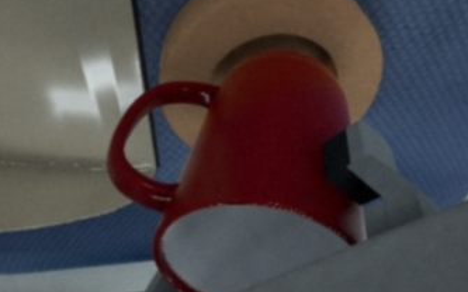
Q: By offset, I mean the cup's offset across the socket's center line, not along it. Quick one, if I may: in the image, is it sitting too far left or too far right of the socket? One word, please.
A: right

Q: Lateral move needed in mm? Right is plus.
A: -3 mm

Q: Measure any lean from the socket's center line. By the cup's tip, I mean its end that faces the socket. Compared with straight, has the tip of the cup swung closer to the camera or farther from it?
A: farther

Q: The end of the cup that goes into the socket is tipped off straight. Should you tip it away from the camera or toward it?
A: toward

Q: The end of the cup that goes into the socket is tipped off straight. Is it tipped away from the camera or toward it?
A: away

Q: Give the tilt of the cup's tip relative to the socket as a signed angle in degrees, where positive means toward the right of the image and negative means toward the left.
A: +14°

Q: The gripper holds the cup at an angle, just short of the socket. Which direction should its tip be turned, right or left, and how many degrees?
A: Left, 14 degrees

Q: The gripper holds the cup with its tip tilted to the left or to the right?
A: The tip is tilted to the right.
